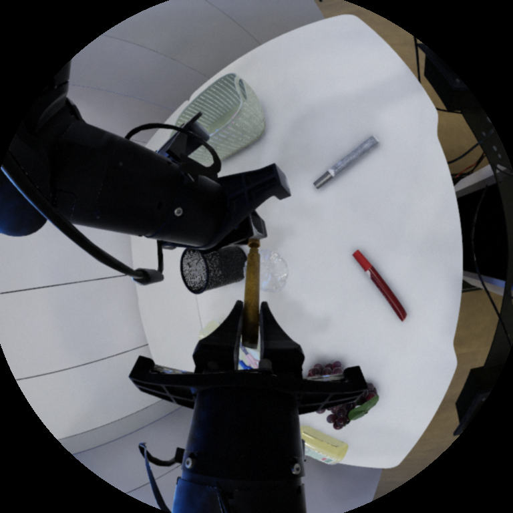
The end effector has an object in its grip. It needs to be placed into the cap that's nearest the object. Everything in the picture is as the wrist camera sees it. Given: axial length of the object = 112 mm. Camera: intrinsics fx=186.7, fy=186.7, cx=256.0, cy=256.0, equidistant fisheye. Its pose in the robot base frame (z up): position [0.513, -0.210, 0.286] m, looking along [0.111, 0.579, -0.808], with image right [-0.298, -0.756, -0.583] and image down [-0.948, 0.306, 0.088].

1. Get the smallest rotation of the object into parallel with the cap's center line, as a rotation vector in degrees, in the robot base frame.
[-3, -7, -6]
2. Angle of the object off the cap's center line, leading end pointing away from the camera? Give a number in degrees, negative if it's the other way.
+10
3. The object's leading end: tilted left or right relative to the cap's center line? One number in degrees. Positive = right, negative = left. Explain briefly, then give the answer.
Leading end at [254, 247]
50 mm back along its center line: [252, 285]
If it were straight, that would be at [252, 288]
The difference has a component of 0.2 px left
At about 1.01 px/mm, that's 0.2 / 1.01 = 0.2 mm
Its rear end leans asin(0.2 / 50) = 0° that way
So: 0
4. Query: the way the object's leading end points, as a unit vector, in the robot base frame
[0.79, 0.11, -0.60]
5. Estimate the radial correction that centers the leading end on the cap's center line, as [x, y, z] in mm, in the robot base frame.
[0.0, 0.6, 0.0]
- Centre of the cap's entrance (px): [254, 245]
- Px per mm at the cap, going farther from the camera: 0.5
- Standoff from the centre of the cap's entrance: 2.5 mm
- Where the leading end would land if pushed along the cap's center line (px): [254, 245]
